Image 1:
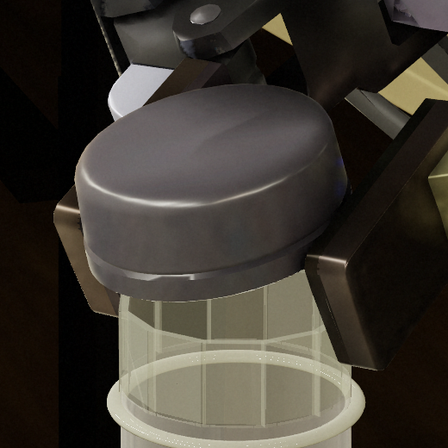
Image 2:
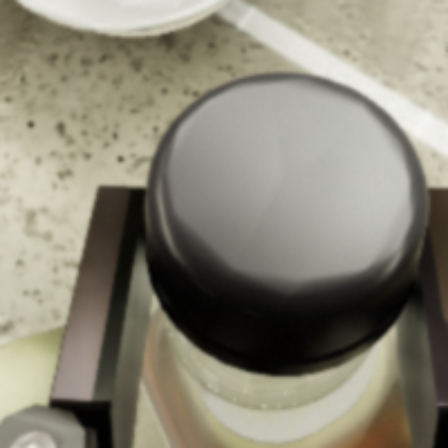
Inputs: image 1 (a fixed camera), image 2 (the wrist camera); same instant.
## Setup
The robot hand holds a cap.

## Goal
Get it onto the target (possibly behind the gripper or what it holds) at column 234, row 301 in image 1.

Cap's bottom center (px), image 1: (222, 234)
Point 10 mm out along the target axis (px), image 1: (234, 237)
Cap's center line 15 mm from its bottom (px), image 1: (202, 144)
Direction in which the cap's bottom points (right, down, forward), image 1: [0.21, 0.88, 0.43]
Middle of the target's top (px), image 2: (270, 258)
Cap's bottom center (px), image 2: (281, 237)
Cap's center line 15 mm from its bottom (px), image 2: (287, 179)
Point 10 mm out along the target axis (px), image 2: (267, 238)
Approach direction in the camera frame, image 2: [0.02, 0.53, 0.85]
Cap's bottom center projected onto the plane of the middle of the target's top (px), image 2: (284, 258)
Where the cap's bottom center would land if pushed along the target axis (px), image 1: (222, 298)
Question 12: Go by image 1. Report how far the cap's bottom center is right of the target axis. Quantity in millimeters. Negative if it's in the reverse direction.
-1.8
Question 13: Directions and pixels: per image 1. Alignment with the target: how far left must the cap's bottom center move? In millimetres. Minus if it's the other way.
-1.8
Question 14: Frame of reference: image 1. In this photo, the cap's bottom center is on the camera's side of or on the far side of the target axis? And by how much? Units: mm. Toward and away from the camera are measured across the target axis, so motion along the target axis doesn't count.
Far side, 1.2 mm
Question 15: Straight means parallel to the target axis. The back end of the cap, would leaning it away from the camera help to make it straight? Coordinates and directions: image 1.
Yes
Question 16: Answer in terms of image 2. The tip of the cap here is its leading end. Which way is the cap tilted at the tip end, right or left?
Left
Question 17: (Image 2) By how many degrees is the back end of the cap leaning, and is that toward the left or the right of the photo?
7°, toward the right.
